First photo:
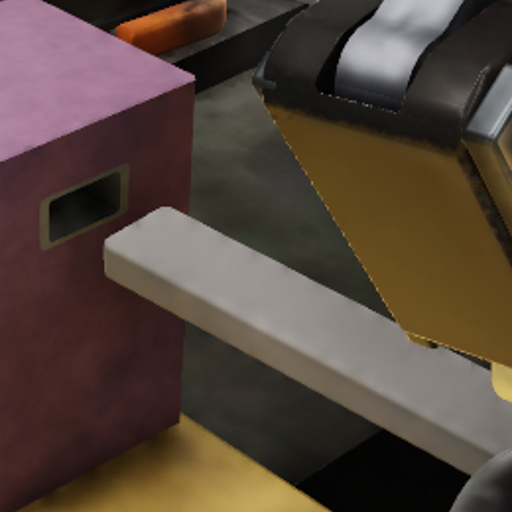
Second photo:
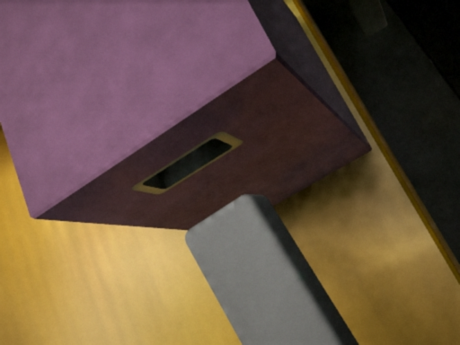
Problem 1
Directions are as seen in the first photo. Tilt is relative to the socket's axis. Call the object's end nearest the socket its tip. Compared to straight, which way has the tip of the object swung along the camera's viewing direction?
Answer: Toward the camera
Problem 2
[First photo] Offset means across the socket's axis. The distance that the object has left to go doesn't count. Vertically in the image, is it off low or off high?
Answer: Low
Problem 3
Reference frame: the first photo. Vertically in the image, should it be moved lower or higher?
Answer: Higher
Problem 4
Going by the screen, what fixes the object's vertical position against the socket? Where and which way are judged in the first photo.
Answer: Bring it higher
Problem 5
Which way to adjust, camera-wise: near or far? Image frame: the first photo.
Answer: Near.
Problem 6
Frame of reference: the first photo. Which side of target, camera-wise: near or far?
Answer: Far.
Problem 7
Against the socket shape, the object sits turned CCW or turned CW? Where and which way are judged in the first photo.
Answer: CCW
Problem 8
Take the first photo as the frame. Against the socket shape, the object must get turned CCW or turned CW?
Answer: CW
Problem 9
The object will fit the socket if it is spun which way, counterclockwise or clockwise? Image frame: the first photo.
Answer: clockwise
